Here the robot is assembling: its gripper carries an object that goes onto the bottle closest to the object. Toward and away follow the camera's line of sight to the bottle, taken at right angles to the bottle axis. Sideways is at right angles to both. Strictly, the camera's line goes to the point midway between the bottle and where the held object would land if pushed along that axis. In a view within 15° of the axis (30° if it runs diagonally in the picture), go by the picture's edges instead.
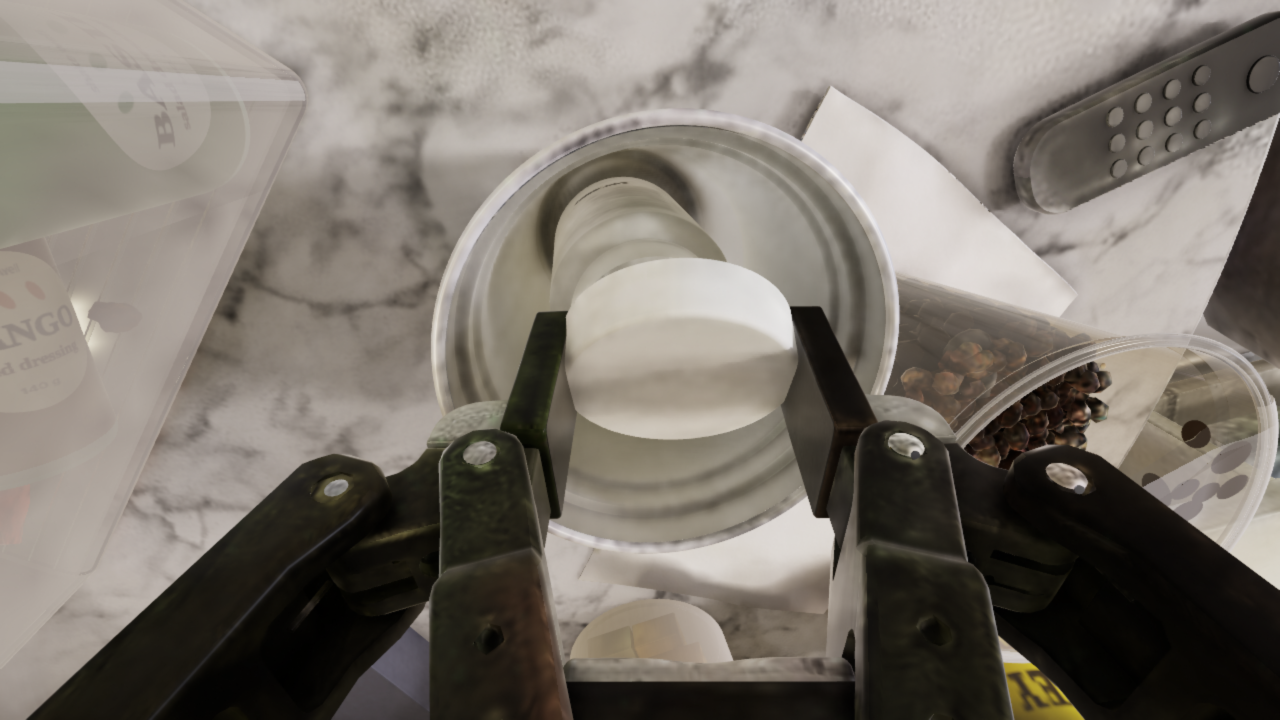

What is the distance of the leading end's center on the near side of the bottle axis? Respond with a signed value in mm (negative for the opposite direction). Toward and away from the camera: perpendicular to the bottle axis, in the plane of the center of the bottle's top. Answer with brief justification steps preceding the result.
Leading end at [676, 335], bottle at [654, 337]
Gap along the axis ≈ 19.6 mm
Pushed straight on, it lands at [662, 304]
Its miss has a component of 28.2 px to the near side
Scale that way ≈ 3.83 px/mm
Offset = 28.2 / 3.83 = 7.4 mm
Answer: 7.4
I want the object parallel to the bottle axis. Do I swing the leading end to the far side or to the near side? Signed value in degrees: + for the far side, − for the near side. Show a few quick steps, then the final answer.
Leading end at [676, 335]
10 mm back along its center line: [679, 375]
If it were straight, that would be at [685, 354]
The difference has a component of 20.8 px to the far side
At about 4.54 px/mm, that's 20.8 / 4.54 = 4.6 mm
Its rear end leans asin(4.6 / 10) = 27° that way, so its leading end points to the near side
Answer: 27
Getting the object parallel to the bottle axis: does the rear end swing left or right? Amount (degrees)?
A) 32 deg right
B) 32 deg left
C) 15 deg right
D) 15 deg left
C
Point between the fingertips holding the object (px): [676, 343]
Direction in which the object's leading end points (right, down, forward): [-0.02, -0.83, 0.56]
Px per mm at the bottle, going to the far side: 3.7
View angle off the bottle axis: 24 deg
